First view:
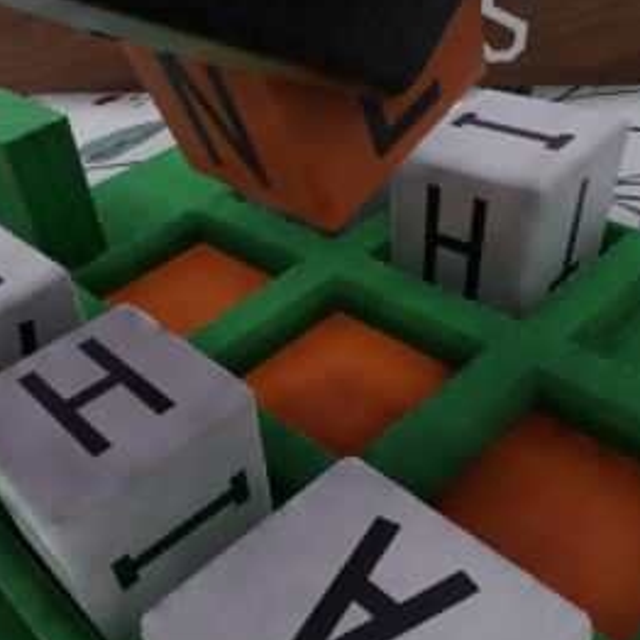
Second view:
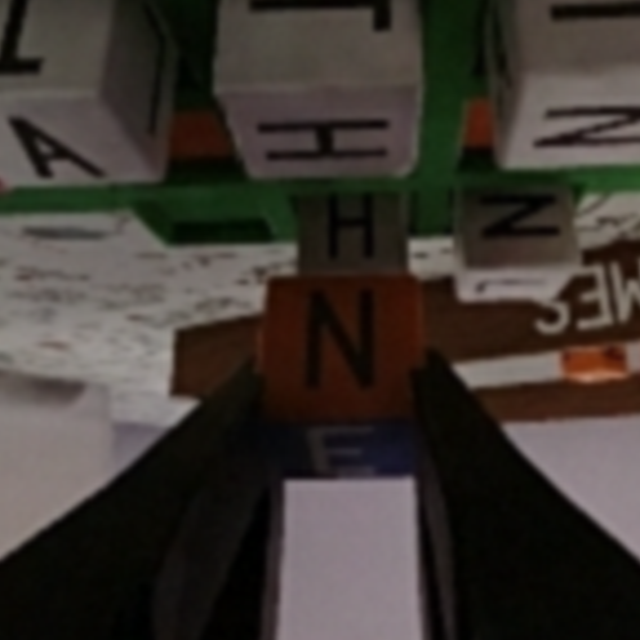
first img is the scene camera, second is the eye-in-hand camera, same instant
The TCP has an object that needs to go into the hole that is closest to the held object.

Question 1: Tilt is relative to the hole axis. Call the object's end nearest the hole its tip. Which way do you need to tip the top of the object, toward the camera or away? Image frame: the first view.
away
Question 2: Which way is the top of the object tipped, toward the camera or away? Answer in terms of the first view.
toward
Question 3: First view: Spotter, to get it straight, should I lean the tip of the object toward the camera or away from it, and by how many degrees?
Toward the camera, 13°
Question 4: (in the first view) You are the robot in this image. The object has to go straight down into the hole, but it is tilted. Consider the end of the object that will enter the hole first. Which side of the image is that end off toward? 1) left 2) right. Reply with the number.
2
